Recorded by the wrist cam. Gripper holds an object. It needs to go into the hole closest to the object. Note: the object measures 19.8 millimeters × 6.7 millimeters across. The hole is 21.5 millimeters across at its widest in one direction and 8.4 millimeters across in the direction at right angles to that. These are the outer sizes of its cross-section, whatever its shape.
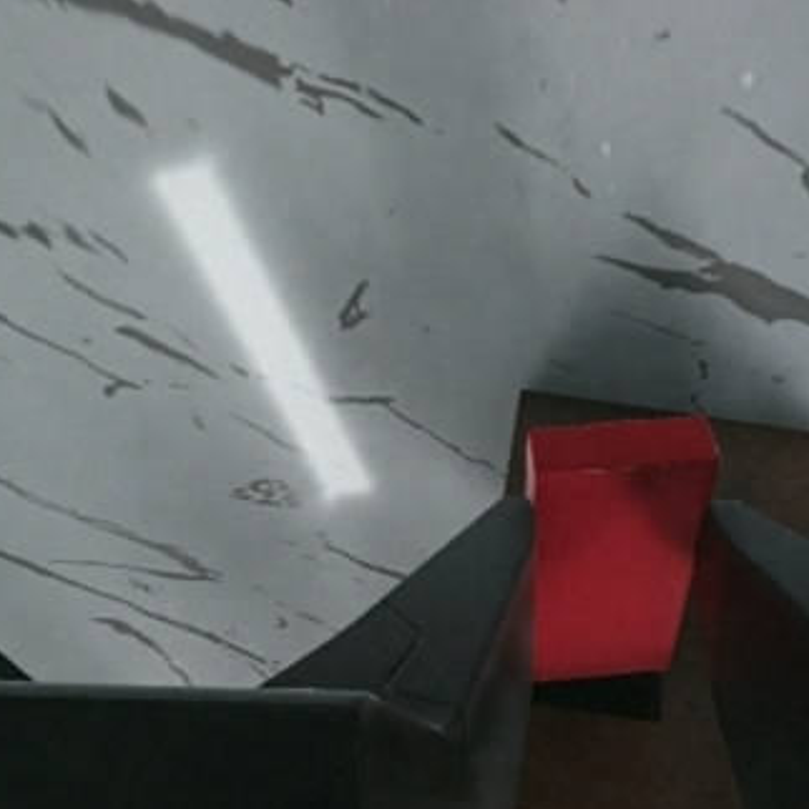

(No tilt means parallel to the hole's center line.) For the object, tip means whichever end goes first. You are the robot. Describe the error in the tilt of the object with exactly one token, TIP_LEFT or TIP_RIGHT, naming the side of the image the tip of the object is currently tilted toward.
TIP_RIGHT

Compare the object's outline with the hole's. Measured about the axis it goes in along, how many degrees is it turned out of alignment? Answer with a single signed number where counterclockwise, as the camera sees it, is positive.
+13 degrees

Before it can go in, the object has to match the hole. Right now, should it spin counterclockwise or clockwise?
clockwise

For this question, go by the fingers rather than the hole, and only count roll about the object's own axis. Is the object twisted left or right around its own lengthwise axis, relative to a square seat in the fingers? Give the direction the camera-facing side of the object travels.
Right

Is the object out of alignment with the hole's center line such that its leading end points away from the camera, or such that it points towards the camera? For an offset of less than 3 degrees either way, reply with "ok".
Away

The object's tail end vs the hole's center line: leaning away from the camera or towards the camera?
Towards

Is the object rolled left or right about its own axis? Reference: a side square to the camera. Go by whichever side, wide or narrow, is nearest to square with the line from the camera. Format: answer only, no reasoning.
Right

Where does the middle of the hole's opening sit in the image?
[586, 685]

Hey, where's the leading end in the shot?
[594, 656]

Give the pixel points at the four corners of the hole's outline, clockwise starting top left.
[516, 649], [661, 672], [661, 723], [509, 698]

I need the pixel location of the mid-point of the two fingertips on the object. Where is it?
[599, 542]

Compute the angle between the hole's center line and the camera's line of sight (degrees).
33

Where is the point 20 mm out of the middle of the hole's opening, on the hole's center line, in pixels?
[610, 602]

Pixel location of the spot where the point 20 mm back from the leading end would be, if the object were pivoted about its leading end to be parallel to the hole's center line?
[620, 566]

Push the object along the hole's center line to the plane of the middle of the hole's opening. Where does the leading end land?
[587, 681]

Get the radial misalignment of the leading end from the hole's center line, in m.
0.0006
